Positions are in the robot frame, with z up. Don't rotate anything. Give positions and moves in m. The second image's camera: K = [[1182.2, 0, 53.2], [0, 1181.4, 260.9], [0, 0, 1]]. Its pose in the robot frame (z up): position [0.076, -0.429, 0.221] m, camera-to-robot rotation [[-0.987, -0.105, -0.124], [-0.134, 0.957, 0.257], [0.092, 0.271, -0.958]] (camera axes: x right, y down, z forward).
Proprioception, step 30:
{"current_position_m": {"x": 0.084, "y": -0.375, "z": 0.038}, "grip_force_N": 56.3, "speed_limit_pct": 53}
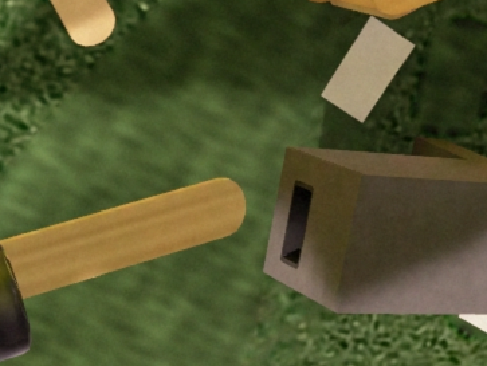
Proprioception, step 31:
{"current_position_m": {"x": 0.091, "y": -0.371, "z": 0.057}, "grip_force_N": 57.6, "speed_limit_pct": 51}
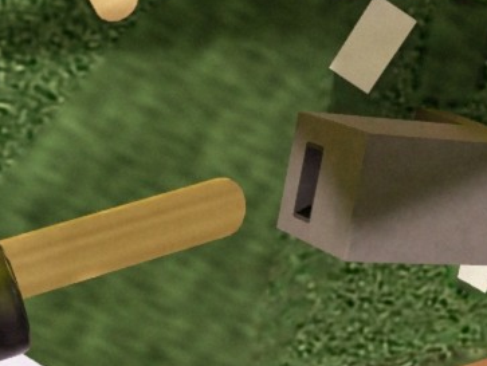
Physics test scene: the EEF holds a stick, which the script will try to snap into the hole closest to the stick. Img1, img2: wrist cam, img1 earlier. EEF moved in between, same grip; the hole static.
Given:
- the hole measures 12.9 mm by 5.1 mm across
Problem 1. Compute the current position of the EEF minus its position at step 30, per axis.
{"x": 0.007, "y": 0.004, "z": 0.019}
